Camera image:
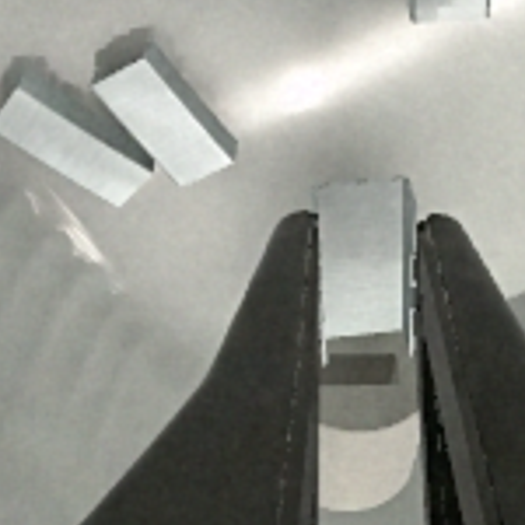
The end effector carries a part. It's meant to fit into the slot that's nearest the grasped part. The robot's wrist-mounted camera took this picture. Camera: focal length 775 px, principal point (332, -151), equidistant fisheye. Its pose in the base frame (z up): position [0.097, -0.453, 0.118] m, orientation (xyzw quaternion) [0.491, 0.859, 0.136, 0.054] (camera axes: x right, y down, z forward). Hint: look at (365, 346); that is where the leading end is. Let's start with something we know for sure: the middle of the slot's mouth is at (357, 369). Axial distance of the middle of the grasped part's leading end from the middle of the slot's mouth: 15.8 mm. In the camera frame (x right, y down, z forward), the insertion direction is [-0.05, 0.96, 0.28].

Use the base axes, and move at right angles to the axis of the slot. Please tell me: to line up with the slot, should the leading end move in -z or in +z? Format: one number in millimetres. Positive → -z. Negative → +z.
6.5
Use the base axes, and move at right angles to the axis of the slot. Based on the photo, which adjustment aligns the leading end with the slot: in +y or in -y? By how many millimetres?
0.3 mm +y
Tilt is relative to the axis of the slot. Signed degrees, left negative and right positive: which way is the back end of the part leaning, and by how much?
-6°
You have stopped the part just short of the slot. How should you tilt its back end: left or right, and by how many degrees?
Right, 6°
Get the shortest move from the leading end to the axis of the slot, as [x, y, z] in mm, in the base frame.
[-0.1, 0.3, -6.5]
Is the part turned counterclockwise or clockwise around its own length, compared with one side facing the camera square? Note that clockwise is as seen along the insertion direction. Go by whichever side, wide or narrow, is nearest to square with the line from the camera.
counterclockwise
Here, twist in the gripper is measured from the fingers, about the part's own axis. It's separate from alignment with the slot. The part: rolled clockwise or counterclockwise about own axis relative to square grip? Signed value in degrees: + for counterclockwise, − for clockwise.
6
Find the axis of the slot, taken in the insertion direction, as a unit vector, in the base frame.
[0.88, 0.47, 0.00]
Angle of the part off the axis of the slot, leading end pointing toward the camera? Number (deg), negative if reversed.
5
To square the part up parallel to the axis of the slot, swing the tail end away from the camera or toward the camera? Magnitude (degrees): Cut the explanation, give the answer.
5 degrees toward
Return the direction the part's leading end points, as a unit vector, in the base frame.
[0.84, 0.54, 0.09]
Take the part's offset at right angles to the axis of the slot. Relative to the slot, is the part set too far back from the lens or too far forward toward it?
Too far forward toward the lens, 6.5 mm.
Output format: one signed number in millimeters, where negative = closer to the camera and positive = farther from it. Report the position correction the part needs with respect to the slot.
6.5
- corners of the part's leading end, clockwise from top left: (319, 336), (405, 326), (413, 355), (323, 365)
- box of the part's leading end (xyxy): [319, 326, 413, 365]
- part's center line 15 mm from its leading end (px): (364, 275)
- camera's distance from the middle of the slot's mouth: 13.8 cm
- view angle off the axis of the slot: 35 degrees
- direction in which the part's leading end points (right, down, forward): [0.04, 0.98, 0.20]
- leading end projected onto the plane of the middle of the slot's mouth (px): (358, 400)
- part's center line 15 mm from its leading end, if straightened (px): (374, 282)
